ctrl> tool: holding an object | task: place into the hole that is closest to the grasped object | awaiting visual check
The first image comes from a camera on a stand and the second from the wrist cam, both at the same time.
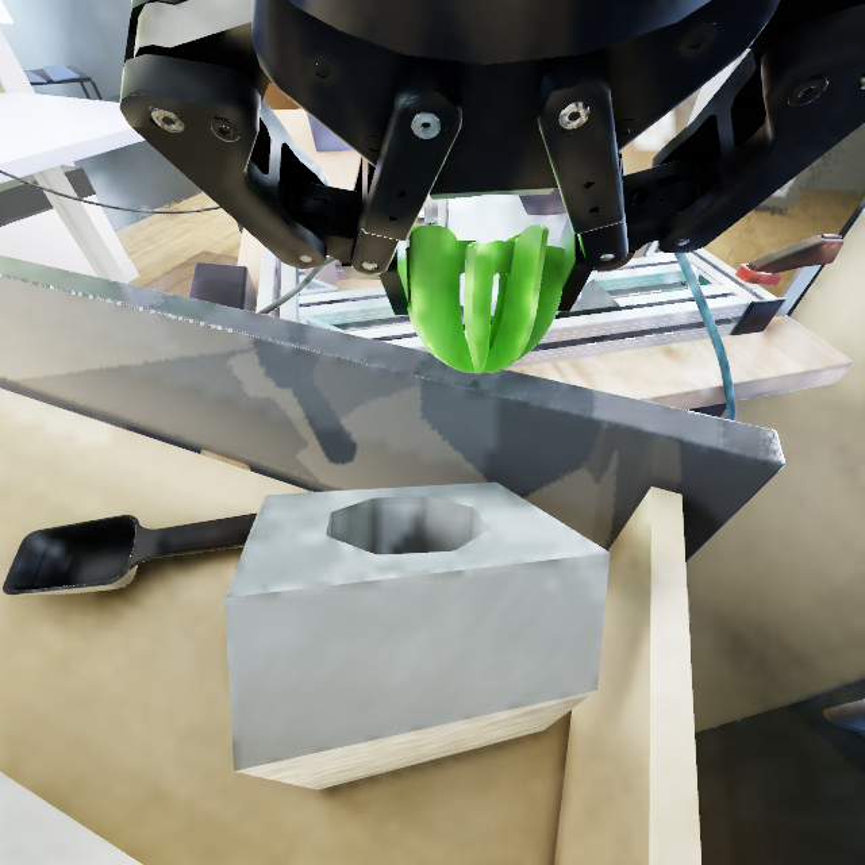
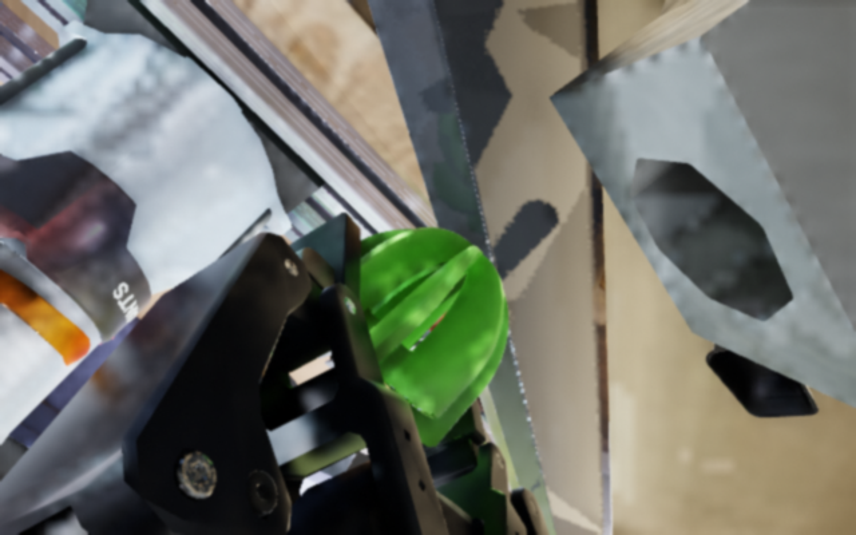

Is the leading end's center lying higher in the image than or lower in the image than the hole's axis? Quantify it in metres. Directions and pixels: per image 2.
Higher, 0.0351 m
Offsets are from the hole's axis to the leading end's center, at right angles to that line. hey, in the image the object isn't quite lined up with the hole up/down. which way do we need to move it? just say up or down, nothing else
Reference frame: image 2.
down
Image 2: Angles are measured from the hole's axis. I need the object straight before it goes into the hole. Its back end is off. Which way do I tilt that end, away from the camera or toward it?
Away from the camera.
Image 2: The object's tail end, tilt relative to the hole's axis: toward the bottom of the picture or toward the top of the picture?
Down
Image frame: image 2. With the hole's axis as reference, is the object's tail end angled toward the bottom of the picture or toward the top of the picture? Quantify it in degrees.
Down, 9°
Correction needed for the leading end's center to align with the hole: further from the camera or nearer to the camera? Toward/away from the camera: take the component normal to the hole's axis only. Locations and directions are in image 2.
Nearer
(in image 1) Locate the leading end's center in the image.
[476, 371]
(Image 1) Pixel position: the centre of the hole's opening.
[407, 520]
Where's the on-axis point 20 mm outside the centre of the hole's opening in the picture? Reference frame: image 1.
[407, 466]
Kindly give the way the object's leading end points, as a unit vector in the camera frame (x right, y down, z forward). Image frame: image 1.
[-0.01, 0.93, 0.38]
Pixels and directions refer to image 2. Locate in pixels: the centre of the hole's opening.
[700, 239]
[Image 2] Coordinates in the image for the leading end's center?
[480, 255]
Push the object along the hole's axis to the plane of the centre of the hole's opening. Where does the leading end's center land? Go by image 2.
[620, 152]
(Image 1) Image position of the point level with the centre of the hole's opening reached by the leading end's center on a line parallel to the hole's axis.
[471, 501]
